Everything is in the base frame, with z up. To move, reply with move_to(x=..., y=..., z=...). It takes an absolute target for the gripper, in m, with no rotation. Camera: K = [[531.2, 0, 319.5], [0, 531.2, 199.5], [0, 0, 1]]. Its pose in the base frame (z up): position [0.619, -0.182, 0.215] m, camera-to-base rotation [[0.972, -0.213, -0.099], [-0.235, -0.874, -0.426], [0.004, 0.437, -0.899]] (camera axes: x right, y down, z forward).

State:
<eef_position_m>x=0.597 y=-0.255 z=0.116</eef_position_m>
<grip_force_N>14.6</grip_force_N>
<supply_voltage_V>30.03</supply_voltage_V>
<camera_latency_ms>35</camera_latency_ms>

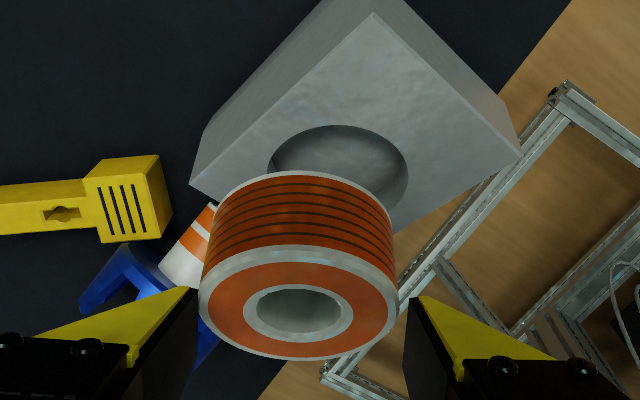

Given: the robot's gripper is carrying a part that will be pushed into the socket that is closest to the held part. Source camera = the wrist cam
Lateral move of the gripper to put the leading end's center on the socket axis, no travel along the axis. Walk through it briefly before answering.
Now at x=0.597 y=-0.255 z=0.116
Move by x=0.003 y=-0.025 z=-0.008
x: 0.597 + 0.003 = 0.600
y: -0.255 - 0.025 = -0.280
z: 0.116 - 0.008 = 0.108
=> move_to(x=0.600, y=-0.280, z=0.108)

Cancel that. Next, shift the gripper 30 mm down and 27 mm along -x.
move_to(x=0.570, y=-0.255, z=0.086)

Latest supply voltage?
30.03 V
